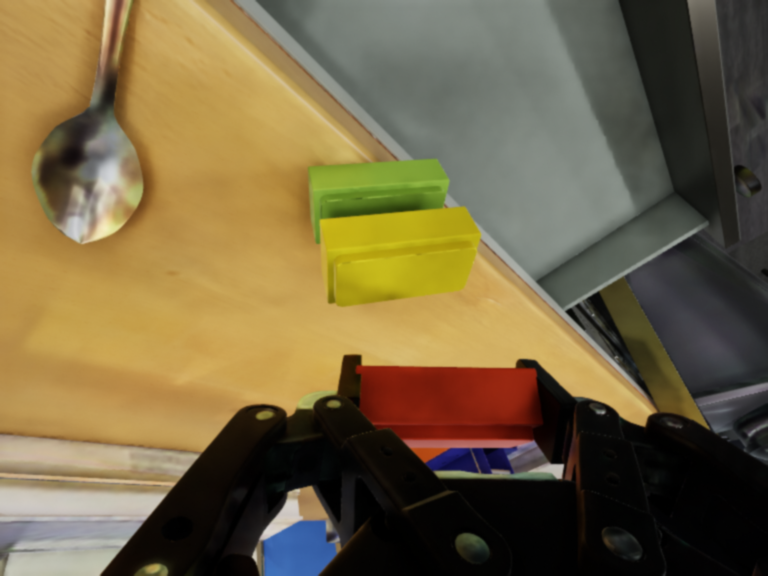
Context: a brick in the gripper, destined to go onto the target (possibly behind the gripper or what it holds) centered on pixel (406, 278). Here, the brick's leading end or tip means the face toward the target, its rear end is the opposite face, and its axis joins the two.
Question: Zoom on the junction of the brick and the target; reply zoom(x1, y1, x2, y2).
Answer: zoom(290, 190, 640, 540)
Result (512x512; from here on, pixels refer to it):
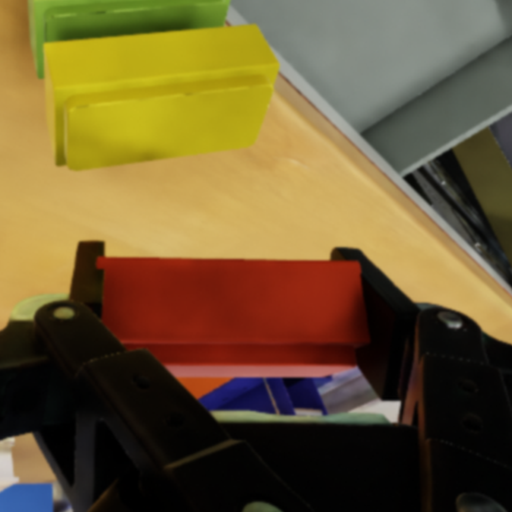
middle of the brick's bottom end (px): (217, 275)
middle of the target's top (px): (170, 129)
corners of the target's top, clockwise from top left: (66, 107), (277, 83), (255, 147), (66, 173)
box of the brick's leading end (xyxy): [94, 256, 360, 290]
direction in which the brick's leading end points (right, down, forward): [0.00, -0.89, 0.45]
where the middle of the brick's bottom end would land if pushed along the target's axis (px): (175, 162)
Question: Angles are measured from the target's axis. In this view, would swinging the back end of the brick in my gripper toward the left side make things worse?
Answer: Yes
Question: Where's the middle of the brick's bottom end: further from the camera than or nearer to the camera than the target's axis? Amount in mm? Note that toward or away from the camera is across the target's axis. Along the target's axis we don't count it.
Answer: further, 16 mm
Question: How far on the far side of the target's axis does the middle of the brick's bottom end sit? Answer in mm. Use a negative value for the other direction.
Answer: 16
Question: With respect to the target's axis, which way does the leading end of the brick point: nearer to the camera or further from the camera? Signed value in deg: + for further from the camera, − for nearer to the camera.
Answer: -10
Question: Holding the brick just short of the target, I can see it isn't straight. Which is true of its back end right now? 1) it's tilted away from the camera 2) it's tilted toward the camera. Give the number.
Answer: 1
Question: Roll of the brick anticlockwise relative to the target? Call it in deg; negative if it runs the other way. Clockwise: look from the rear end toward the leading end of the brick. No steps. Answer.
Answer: 2
